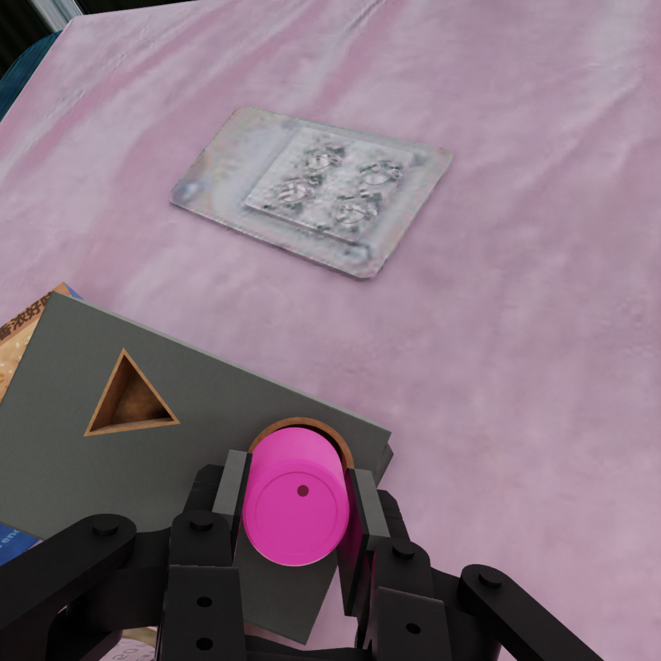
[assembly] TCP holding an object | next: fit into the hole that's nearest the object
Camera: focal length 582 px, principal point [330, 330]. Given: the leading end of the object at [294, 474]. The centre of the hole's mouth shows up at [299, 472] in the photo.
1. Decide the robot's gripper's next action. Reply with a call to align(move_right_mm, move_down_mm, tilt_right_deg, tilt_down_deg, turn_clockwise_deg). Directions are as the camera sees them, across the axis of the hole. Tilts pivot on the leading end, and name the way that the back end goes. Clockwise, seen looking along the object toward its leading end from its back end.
align(1.7, 0.2, -2, -2, 0)

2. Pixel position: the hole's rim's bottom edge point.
[299, 521]

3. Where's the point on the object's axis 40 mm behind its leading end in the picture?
[299, 507]

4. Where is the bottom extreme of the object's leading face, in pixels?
[294, 522]

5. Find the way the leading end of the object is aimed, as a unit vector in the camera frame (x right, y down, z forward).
[-0.09, 0.03, 1.00]

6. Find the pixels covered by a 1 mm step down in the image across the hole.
2.9

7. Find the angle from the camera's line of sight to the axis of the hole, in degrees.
10.5°

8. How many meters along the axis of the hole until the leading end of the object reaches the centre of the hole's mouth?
Hard to tell from nearly end-on: probably 0.0000 to 0.0220 m. A look from the side would help.

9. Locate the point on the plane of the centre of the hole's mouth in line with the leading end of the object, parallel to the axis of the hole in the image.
[294, 471]

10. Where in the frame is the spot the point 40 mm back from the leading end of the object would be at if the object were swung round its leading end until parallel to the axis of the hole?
[294, 503]

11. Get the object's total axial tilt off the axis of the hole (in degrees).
2.4°
